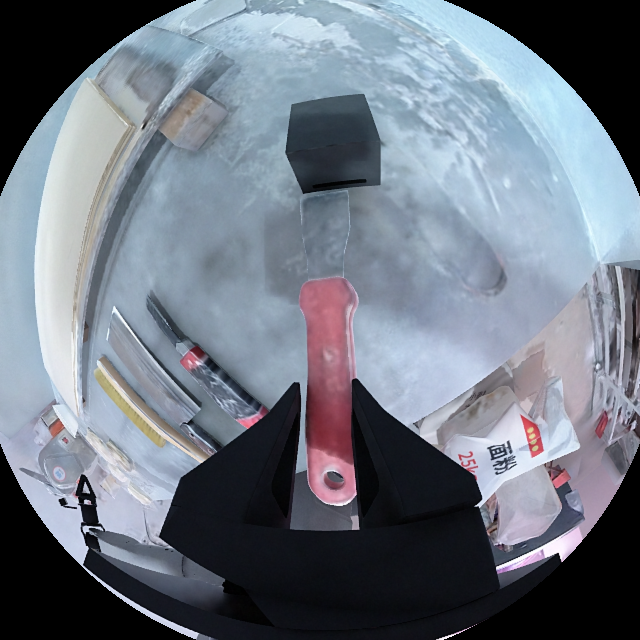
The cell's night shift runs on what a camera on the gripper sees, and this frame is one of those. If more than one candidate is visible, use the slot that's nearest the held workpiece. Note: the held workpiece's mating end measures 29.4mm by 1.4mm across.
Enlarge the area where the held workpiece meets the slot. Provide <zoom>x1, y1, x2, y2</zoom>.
<zoom>220, 160, 490, 430</zoom>
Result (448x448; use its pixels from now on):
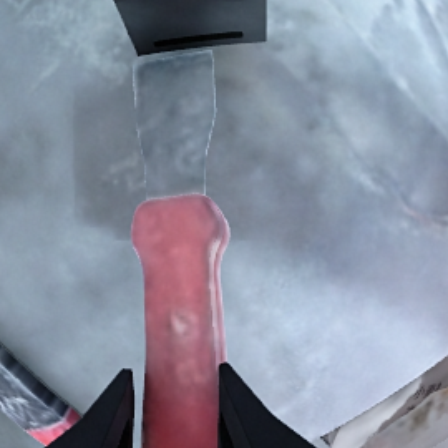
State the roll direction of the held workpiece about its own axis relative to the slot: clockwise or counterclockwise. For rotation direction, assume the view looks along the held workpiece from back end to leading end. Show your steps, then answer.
Across its leading end, its midline runs from (133, 65) to (211, 49)
Matched to the slot, that would run from (132, 62) to (211, 51)
So it's rolled about 6° counterclockwise
=> Counterclockwise
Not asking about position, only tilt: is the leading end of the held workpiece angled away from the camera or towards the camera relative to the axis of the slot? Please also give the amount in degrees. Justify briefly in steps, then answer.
Leading end at (171, 56)
50 mm back along its center line: (177, 185)
If it were straight, that would be at (175, 183)
The difference has a component of 2.8 px away from the camera
At about 1.27 px/mm, that's 2.8 / 1.27 = 2.2 mm
Its back end leans asin(2.2 / 50) = 3° that way, so its leading end points towards the camera
=> 3° towards
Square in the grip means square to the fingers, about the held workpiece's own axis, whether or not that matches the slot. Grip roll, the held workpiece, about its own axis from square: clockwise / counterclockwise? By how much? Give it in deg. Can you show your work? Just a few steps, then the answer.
Across its leading end, its midline runs from (133, 65) to (211, 49)
Square in the fingers, that would run from (131, 58) to (212, 56)
So it's rolled about 17° counterclockwise
=> 17° counterclockwise
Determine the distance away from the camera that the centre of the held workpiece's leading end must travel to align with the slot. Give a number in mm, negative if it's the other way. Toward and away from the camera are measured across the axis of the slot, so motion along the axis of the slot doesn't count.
-5.8
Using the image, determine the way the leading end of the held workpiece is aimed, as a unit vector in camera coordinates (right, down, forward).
[-0.03, -0.99, 0.15]
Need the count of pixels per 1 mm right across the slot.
2.9
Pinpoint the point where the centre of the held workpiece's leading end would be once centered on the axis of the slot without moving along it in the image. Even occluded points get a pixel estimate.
(198, 44)
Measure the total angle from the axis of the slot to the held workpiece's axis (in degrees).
3
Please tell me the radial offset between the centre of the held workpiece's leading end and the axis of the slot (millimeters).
11.2
